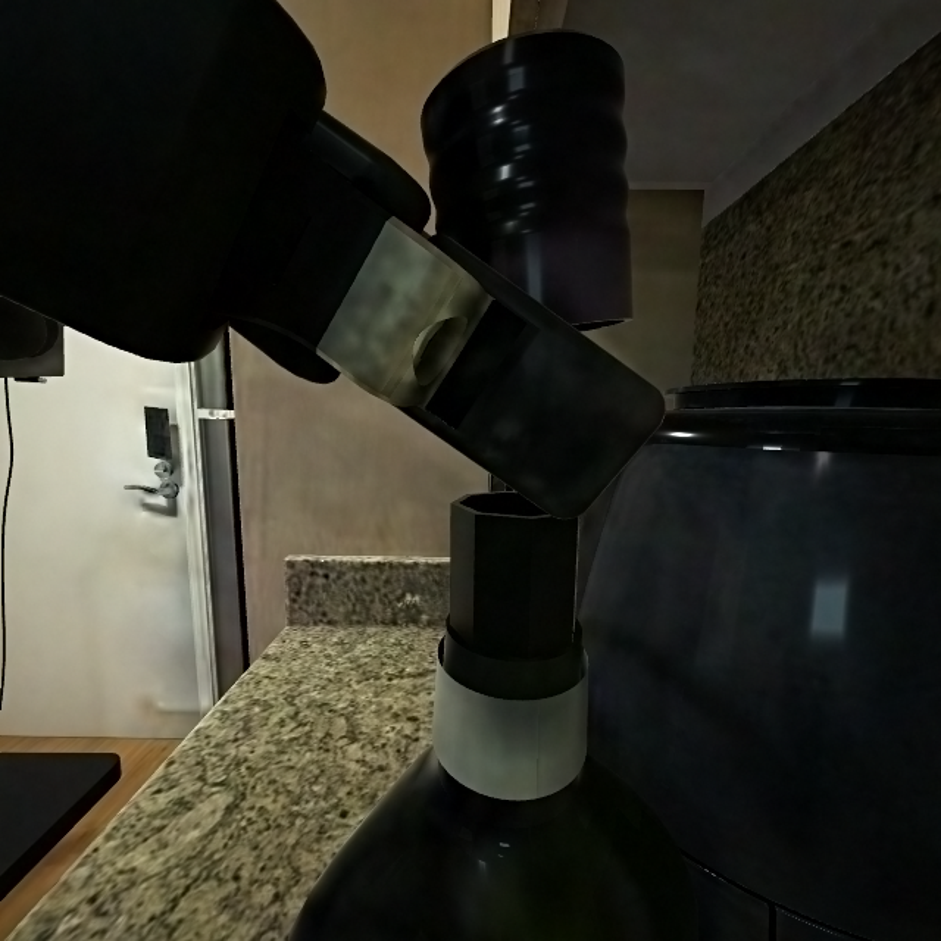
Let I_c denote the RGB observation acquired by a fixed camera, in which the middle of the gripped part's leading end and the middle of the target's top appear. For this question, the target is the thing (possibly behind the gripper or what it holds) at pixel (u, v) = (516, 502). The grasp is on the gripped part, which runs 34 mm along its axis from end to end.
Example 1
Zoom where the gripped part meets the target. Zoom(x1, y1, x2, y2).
zoom(260, 10, 830, 580)
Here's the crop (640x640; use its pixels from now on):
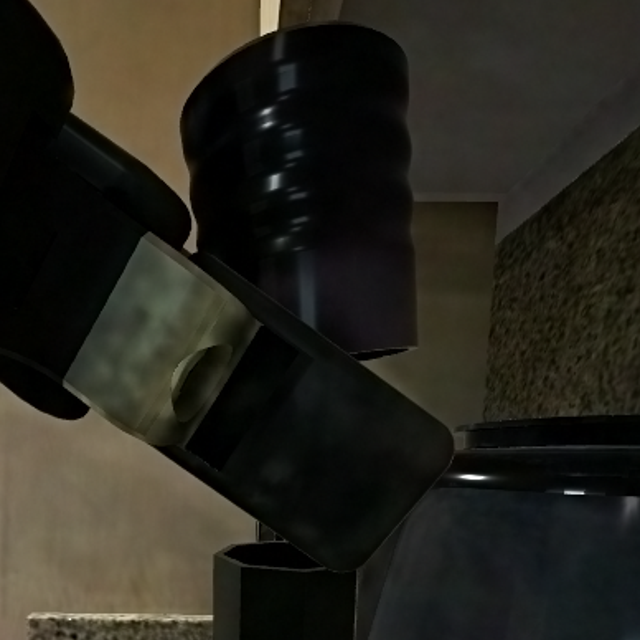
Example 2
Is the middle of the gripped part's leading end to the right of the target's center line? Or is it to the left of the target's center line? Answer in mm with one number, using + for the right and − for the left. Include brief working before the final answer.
Lower end at (312, 365), target at (288, 553)
Gap along the axis ≈ 30.9 mm
Pushed straight on, it lands at (305, 560)
Its miss has a component of 18.1 px to the right
Scale that way ≈ 5.94 px/mm
Offset = 18.1 / 5.94 = 3.0 mm
Answer: 3.0
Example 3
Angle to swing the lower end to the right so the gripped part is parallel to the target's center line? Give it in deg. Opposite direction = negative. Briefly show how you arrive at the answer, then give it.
Lower end at (312, 365)
30 mm back along its center line: (290, 141)
If it were straight, that would be at (319, 155)
The difference has a component of 28.9 px to the left
At about 7.05 px/mm, that's 28.9 / 7.05 = 4.1 mm
Its rear end leans asin(4.1 / 30) = 8° that way, so its lower end points to the right
Answer: -8
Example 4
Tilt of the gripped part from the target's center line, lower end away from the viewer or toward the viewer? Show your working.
Lower end at (312, 365)
30 mm back along its center line: (290, 141)
If it were straight, that would be at (319, 155)
The difference has a component of 19.7 px toward the viewer
At about 4.66 px/mm, that's 19.7 / 4.66 = 4.2 mm
Its rear end leans asin(4.2 / 30) = 8° that way, so its lower end points away from the viewer
Answer: away
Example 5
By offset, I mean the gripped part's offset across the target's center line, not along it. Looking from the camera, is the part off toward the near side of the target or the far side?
Near side
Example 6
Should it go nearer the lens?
No
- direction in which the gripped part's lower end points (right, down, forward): [0.14, 0.96, 0.24]
